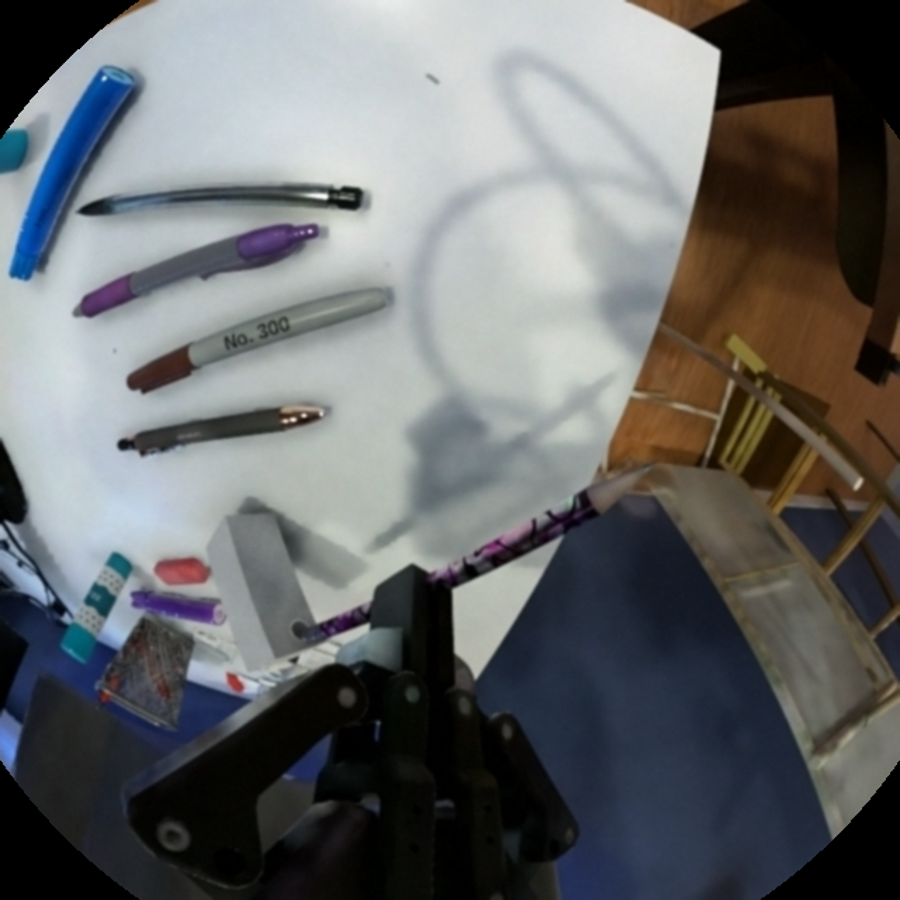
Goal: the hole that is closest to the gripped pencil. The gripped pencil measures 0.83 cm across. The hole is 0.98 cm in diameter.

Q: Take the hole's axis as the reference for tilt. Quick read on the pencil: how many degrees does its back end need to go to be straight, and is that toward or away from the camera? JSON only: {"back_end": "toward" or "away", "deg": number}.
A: {"back_end": "away", "deg": 3}
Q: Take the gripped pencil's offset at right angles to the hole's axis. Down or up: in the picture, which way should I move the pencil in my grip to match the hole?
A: up
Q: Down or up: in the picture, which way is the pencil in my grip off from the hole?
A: down
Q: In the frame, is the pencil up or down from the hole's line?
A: It's down from the line in the frame.
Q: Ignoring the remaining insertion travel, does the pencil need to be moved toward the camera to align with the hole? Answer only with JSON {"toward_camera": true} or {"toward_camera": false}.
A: {"toward_camera": false}
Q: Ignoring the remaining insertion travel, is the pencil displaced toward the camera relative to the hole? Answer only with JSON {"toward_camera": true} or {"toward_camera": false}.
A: {"toward_camera": true}
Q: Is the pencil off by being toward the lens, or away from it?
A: Toward the lens, 2 mm.
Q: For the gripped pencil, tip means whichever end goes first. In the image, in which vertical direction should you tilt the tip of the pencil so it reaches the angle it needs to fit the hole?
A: Down
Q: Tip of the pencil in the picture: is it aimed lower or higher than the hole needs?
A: higher
